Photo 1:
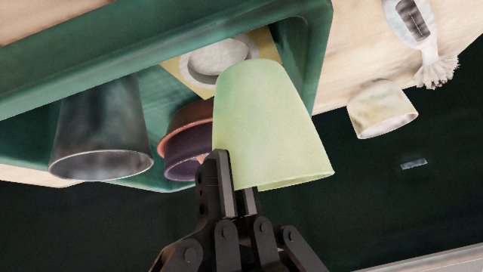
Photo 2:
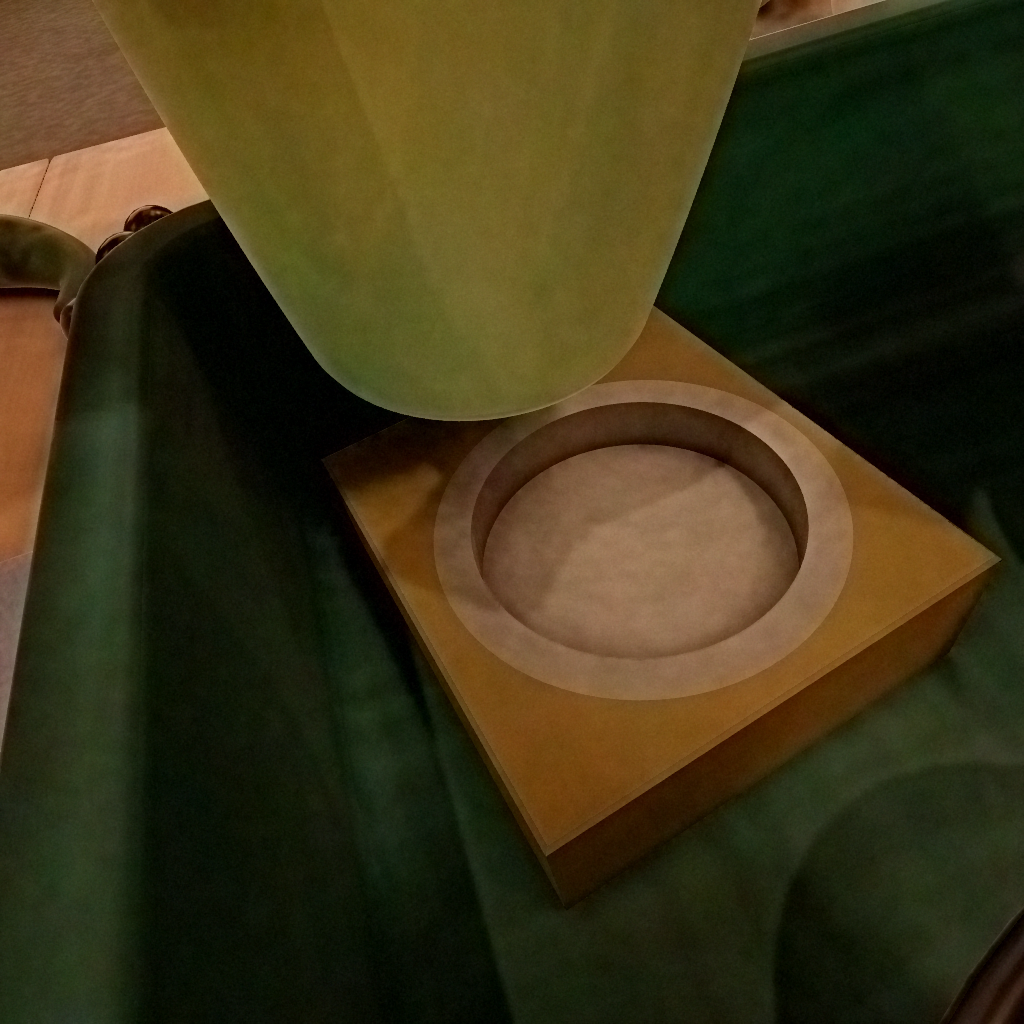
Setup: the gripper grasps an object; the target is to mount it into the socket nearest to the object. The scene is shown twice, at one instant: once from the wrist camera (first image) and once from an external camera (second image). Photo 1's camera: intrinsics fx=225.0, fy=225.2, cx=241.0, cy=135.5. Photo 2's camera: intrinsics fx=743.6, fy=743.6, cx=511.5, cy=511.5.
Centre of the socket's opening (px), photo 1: (220, 64)
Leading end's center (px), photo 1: (249, 78)
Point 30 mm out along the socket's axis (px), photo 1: (227, 91)
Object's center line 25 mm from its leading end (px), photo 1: (256, 108)
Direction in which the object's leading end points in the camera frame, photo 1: [-0.18, -0.94, 0.29]
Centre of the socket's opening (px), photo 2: (632, 512)
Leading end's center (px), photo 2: (477, 308)
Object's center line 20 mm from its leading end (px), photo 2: (464, 187)
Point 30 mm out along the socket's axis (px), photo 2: (627, 381)
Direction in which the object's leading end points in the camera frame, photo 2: [0.05, 0.61, 0.79]
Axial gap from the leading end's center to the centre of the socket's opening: 36.0 mm
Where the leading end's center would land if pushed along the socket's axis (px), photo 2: (511, 465)
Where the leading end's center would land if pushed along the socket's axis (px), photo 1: (238, 44)
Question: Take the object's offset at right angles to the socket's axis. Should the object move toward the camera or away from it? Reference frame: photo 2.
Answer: toward
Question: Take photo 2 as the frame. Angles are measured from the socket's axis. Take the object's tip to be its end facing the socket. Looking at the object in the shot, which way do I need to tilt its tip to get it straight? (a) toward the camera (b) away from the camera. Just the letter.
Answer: a
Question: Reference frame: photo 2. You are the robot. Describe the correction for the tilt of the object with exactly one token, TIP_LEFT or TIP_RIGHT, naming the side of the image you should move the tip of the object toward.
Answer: TIP_RIGHT
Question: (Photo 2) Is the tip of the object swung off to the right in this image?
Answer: No.
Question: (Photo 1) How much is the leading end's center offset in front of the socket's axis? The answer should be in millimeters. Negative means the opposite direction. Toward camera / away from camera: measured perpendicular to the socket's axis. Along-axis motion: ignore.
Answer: 17.4
